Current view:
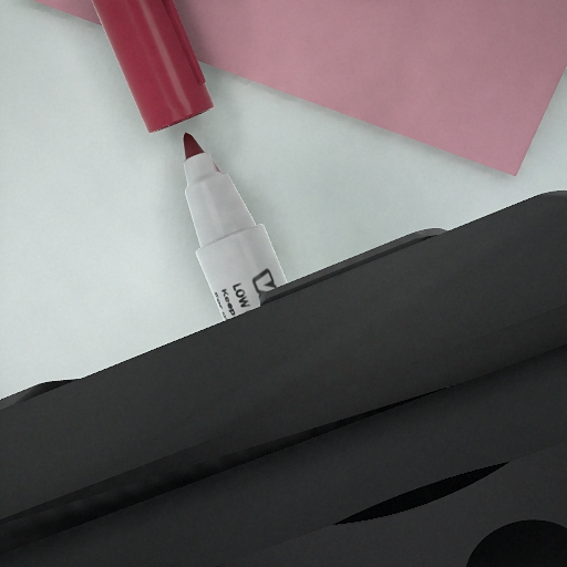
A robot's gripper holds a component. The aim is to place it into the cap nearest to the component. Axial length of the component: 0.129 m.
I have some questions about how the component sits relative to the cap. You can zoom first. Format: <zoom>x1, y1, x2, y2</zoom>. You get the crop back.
<zoom>120, 90, 290, 260</zoom>
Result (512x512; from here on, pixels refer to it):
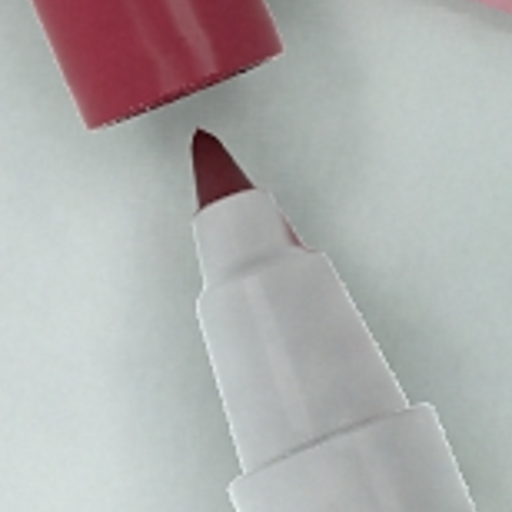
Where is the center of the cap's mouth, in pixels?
(187, 93)
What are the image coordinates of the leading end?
(197, 127)
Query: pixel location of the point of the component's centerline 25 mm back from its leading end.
(328, 444)
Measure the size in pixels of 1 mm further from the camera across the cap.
0.4
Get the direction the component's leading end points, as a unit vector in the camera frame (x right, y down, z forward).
[-0.38, -0.92, -0.05]
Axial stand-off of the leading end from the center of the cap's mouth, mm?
2.4 mm
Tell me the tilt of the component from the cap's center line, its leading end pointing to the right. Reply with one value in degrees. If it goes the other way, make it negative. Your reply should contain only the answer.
+1
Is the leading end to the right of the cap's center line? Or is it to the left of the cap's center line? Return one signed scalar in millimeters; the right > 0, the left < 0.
-0.3
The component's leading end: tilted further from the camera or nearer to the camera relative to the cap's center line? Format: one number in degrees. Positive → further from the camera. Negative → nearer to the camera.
+15
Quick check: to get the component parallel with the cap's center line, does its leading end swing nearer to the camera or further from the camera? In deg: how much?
Nearer, 15 degrees
